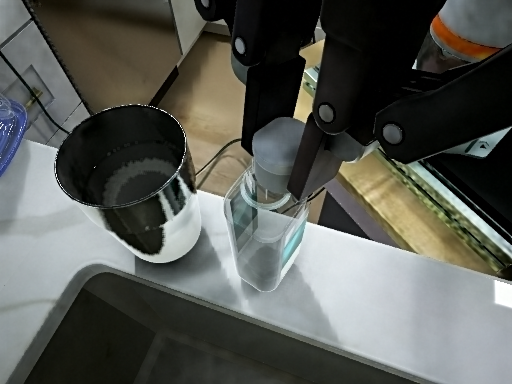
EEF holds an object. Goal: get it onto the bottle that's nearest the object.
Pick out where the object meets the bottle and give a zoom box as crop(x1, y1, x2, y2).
crop(230, 120, 360, 250)
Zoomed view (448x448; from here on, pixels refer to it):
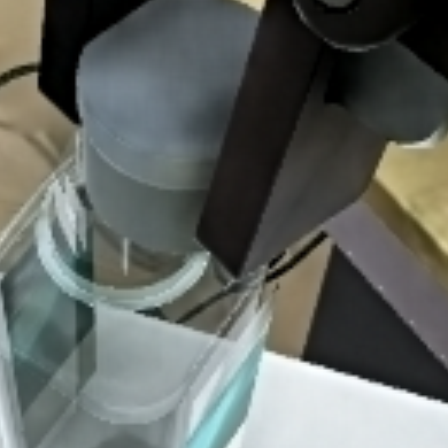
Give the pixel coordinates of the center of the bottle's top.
[126, 169]
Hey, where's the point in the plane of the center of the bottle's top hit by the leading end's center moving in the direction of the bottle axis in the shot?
[177, 200]
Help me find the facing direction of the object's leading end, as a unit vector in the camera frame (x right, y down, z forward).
[0.03, 0.51, 0.86]
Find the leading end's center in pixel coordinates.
[180, 171]
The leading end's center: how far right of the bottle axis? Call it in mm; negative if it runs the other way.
+7
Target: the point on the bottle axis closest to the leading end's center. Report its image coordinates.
[126, 140]
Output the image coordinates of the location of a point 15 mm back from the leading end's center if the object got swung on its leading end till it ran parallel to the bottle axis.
[186, 91]
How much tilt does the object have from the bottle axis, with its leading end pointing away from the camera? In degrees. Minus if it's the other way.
+1
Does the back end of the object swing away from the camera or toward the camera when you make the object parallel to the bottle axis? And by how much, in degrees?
away, 1°
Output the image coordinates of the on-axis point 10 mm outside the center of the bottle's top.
[127, 120]
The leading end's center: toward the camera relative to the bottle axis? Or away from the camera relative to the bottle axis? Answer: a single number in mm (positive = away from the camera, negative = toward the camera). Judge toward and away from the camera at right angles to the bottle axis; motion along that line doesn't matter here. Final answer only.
-4
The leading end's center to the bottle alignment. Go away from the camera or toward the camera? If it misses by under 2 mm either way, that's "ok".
away
